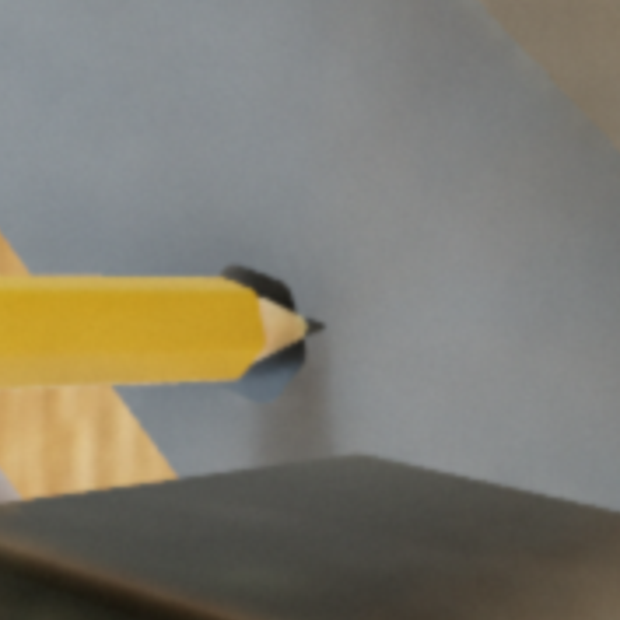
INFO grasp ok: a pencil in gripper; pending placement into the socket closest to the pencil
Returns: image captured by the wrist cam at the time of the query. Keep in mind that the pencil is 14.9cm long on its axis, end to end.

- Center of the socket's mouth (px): (249, 334)
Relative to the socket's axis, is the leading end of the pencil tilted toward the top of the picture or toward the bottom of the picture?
Down
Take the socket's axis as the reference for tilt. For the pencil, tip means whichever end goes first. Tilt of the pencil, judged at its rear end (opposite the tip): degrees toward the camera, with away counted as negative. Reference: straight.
-1.6°
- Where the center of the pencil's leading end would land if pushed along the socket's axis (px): (324, 326)
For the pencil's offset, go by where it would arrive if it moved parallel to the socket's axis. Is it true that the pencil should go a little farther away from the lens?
Yes
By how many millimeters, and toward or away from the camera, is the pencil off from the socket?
7.9 mm toward the camera.
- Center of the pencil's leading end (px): (322, 326)
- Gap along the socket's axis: 0.3 mm
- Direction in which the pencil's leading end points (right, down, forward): [0.71, 0.07, 0.70]
